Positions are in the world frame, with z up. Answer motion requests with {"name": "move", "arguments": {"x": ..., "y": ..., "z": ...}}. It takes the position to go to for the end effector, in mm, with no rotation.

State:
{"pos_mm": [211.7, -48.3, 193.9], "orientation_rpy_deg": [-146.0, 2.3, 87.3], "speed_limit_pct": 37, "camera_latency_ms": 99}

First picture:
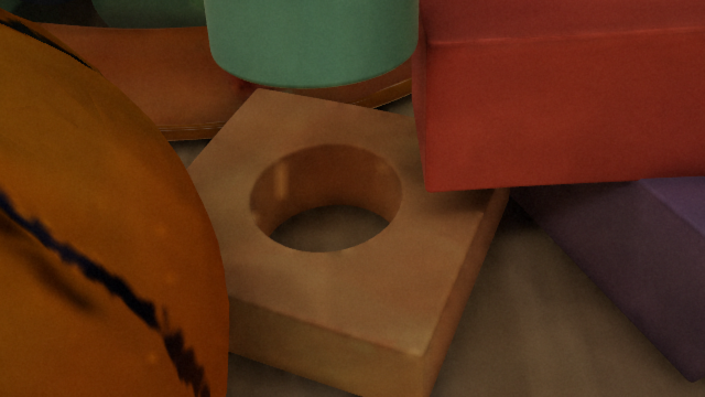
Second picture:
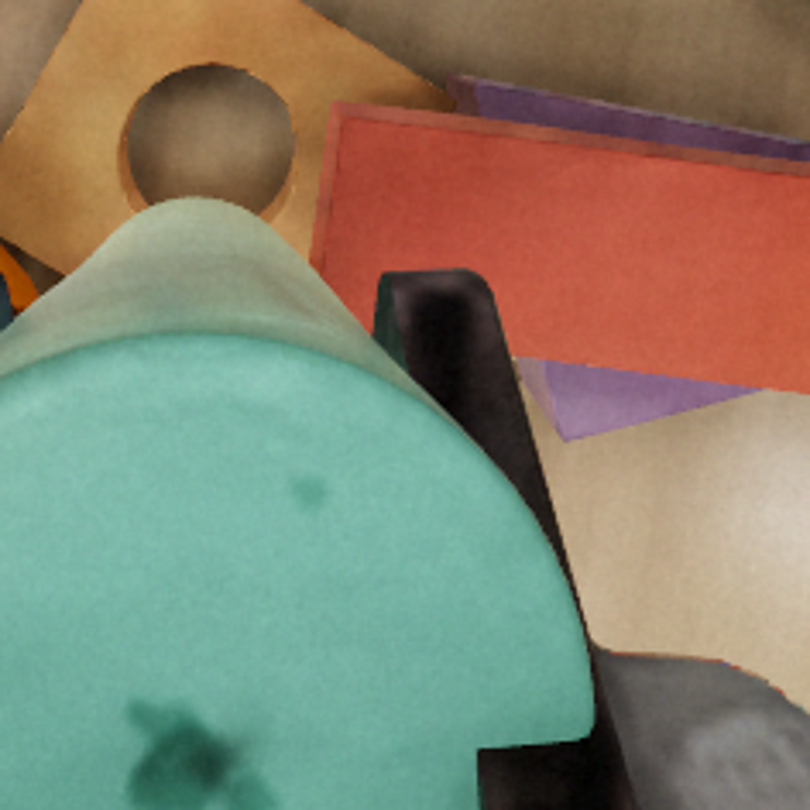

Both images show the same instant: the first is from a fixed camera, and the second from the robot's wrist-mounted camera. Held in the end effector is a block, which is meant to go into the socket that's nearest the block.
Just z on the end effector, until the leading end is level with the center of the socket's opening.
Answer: {"name": "move", "arguments": {"x": 211.7, "y": -48.3, "z": 141.9}}
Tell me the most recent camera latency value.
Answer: 99 ms
